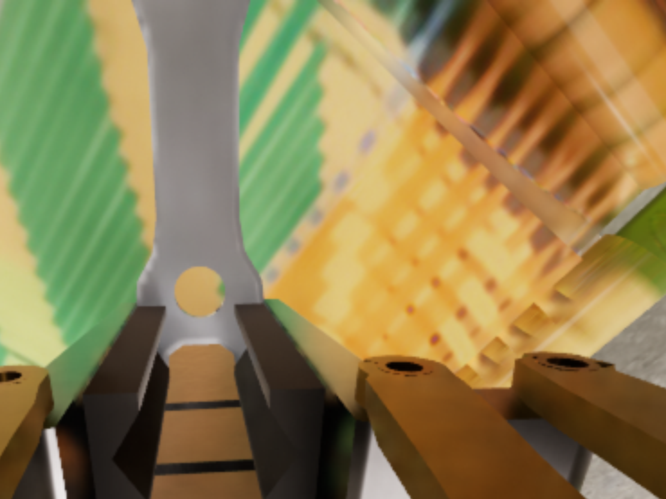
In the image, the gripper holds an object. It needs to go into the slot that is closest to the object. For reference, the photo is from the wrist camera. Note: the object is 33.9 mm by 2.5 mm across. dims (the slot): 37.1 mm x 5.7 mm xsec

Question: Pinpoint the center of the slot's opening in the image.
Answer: (205, 467)
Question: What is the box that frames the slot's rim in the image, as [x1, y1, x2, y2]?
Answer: [147, 459, 263, 475]
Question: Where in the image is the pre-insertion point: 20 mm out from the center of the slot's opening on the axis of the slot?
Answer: (202, 414)
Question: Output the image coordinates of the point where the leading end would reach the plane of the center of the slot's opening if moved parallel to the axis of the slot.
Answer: (206, 467)
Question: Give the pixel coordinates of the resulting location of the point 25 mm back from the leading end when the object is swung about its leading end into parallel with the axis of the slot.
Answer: (198, 291)
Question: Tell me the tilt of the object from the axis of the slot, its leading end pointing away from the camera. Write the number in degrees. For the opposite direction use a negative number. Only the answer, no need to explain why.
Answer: -3
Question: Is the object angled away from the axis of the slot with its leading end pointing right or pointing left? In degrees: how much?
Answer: 1° left
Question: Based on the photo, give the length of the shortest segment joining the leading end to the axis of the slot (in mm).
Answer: 0.4
